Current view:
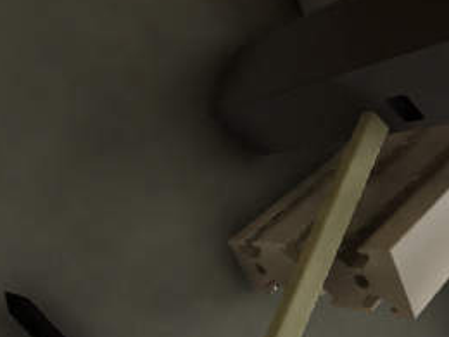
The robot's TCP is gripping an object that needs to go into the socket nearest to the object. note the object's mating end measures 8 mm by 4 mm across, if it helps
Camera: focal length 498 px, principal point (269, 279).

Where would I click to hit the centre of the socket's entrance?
(405, 109)
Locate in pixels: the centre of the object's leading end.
(376, 119)
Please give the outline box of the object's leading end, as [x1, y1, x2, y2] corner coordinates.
[361, 108, 390, 129]
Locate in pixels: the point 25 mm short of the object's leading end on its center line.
(339, 204)
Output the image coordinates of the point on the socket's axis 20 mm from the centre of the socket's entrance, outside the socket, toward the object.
(380, 179)
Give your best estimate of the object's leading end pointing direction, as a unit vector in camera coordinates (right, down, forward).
[0.40, -0.90, 0.16]
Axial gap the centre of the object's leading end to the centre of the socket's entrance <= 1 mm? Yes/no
No
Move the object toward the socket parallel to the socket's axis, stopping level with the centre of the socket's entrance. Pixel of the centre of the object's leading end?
(379, 110)
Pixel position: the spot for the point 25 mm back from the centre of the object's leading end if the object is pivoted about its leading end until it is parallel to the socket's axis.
(344, 205)
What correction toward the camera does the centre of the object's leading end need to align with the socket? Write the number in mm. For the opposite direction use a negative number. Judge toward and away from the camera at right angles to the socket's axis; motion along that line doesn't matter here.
3.8
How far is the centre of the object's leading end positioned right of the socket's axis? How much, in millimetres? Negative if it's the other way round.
-6.0
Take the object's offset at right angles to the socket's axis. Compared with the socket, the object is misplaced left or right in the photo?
Left
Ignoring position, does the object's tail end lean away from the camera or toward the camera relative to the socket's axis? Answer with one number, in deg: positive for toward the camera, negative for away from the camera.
-1.2
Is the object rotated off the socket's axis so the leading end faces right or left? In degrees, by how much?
Right, 2.8°
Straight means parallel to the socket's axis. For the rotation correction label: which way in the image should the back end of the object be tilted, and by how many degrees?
Right, 2.8°
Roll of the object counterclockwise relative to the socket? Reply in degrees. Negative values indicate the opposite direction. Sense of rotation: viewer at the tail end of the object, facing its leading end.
1.2
